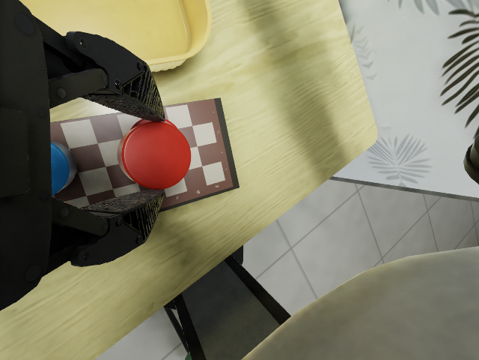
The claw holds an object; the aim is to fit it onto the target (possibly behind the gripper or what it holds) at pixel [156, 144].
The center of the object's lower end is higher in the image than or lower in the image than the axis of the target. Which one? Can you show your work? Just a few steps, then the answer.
Leading end at x=149, y=155, target at x=156, y=144
Gap along the axis ≈ 18.4 mm
Pushed straight on, it lands at x=147, y=155
Its miss has a component of 11.0 px toward the bottom of the picture
Scale that way ≈ 1.01 px/mm
Offset = 11.0 / 1.01 = 10.9 mm
Final answer: Lower
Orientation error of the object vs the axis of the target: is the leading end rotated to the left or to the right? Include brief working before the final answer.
Leading end at x=149, y=155
30 mm back along its center line: x=157, y=155
If it were straight, that would be at x=152, y=156
The difference has a component of 5.2 px to the right
At about 1.29 px/mm, that's 5.2 / 1.29 = 4.0 mm
Its tail end leans asin(4.0 / 30) = 8° that way, so its leading end points to the left
Final answer: Left
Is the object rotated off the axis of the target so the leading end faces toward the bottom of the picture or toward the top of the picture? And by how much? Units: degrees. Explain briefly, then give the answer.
Leading end at x=149, y=155
30 mm back along its center line: x=157, y=155
If it were straight, that would be at x=152, y=156
The difference has a component of 0.3 px toward the top of the picture
At about 1.23 px/mm, that's 0.3 / 1.23 = 0.2 mm
Its tail end leans asin(0.2 / 30) = 0° that way
Final answer: 0°
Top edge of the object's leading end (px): x=147, y=125
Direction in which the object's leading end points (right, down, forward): [-0.54, -0.10, 0.84]
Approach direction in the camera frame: [-0.42, -0.12, 0.90]
